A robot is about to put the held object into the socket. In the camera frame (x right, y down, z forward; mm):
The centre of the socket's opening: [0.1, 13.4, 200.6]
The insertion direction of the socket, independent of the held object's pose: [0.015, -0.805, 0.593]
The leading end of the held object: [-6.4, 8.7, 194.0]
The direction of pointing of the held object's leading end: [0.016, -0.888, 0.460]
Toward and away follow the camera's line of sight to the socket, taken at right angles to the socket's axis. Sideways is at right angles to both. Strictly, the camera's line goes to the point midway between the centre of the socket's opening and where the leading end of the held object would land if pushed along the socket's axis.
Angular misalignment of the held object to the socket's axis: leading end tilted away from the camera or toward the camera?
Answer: Toward

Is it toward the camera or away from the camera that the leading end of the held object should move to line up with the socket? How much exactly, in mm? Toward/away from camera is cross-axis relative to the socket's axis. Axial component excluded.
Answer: Away, 7.9 mm

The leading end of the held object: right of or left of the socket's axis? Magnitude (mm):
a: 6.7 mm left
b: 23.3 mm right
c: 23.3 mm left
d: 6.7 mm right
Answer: a
